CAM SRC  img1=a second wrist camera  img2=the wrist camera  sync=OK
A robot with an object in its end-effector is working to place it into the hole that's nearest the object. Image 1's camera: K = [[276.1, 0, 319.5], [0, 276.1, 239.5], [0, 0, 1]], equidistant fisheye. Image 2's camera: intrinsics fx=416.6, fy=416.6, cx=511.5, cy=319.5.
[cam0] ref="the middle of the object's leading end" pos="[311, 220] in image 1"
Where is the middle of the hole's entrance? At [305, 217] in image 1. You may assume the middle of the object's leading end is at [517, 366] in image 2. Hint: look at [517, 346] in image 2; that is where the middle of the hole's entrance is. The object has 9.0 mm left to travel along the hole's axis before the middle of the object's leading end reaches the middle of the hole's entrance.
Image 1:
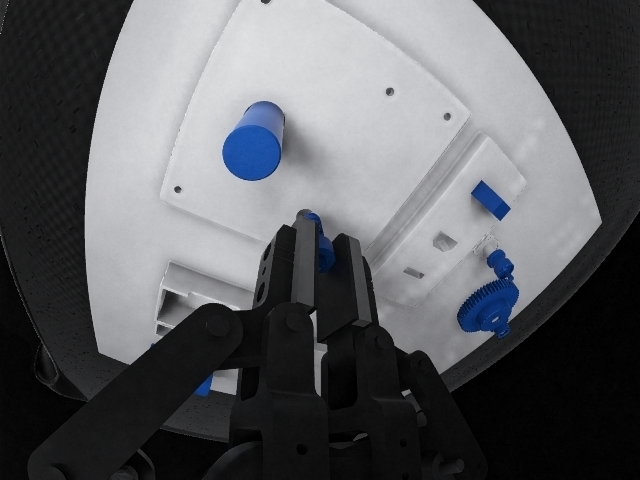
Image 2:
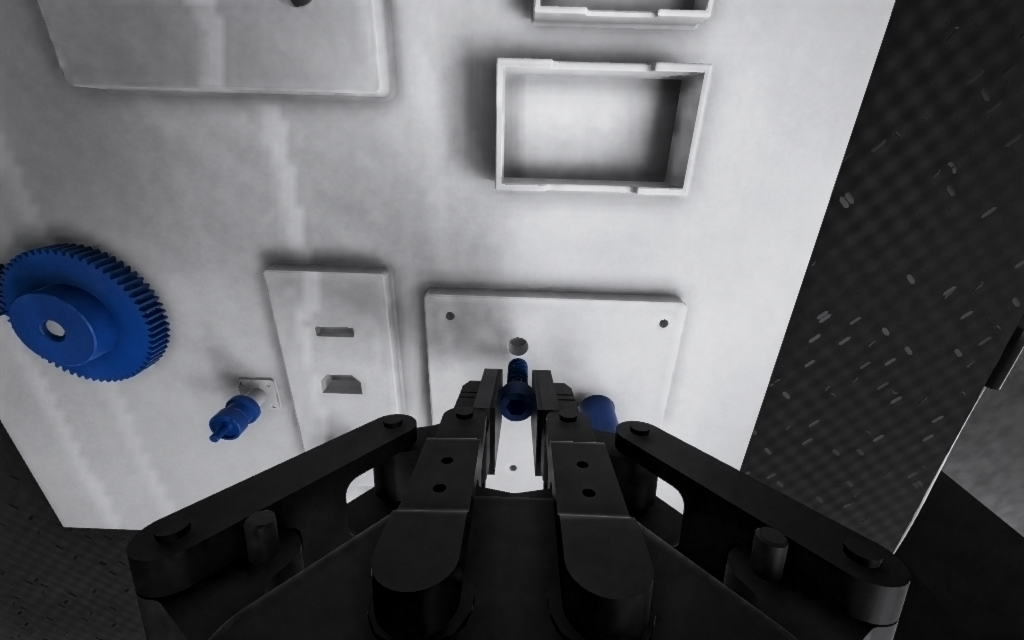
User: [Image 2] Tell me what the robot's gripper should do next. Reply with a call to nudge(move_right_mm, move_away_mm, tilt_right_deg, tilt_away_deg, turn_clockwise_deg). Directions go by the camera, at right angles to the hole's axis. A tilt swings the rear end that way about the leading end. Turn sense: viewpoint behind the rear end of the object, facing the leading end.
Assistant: nudge(-0.2, -4.4, 0, -1, 0)
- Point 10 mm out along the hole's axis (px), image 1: [306, 229]
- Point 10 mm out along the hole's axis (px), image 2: [517, 358]
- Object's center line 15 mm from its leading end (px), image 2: [517, 386]
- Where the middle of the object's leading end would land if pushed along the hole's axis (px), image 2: [518, 355]
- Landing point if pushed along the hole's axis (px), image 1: [309, 210]
